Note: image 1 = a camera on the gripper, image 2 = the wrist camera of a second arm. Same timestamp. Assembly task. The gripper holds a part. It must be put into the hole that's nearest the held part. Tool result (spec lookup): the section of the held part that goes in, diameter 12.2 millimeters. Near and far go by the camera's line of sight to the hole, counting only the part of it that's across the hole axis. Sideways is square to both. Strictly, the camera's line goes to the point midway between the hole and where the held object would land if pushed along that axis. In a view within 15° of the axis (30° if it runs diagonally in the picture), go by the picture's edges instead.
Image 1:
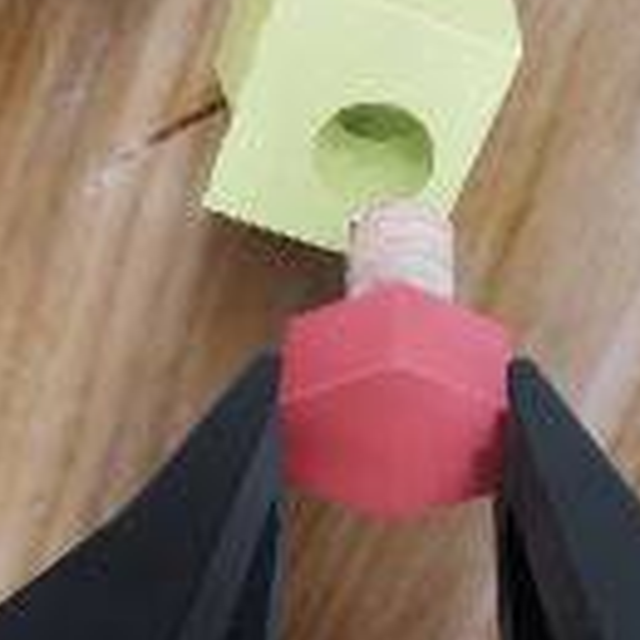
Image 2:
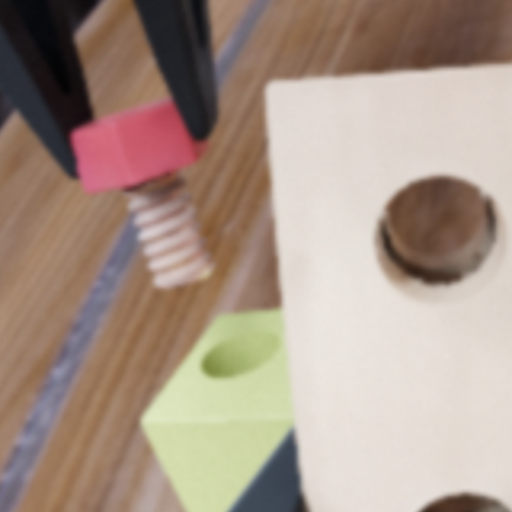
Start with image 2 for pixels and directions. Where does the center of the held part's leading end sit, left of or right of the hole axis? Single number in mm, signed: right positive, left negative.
-3.9
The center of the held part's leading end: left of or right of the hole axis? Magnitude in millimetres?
left, 3.9 mm
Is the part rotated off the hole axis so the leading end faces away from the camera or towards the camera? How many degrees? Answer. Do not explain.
towards, 8 degrees
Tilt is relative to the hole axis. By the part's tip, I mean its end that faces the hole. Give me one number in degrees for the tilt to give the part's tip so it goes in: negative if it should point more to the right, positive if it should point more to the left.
-2°
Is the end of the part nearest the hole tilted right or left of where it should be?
left
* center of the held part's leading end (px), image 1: [401, 230]
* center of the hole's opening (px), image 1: [374, 156]
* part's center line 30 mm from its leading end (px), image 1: [395, 426]
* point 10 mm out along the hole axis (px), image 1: [370, 194]
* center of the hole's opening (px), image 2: [240, 353]
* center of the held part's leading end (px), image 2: [186, 279]
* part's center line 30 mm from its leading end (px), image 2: [135, 129]
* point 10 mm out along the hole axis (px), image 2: [222, 311]
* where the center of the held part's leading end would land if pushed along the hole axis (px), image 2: [221, 359]
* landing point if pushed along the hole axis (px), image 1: [403, 155]
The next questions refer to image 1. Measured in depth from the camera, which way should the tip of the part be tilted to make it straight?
Away from the camera
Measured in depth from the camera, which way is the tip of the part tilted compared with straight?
Toward the camera
